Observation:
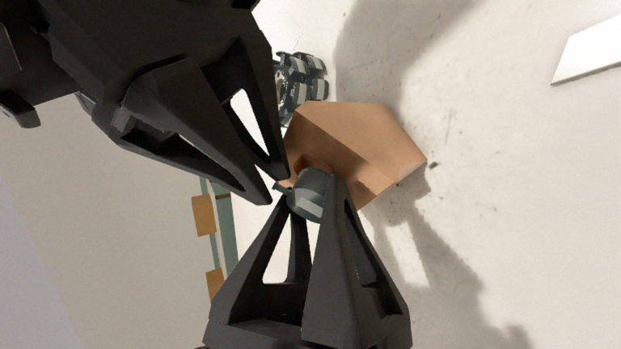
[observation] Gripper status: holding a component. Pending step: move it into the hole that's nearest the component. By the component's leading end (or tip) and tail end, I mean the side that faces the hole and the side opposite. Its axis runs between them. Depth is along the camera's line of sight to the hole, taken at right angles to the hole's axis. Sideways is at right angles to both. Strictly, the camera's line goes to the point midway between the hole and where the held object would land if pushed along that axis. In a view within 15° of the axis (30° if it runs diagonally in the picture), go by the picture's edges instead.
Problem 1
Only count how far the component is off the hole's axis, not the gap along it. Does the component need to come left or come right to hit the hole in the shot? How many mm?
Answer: Left, 8 mm
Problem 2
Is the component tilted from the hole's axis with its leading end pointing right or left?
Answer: Left
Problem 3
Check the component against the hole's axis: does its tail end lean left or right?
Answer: Right
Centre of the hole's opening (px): (314, 173)
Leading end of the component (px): (319, 185)
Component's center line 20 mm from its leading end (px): (311, 207)
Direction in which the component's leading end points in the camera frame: [0.29, -0.64, 0.71]
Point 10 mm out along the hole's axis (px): (308, 181)
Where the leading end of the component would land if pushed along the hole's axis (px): (324, 178)
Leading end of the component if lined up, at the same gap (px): (309, 180)
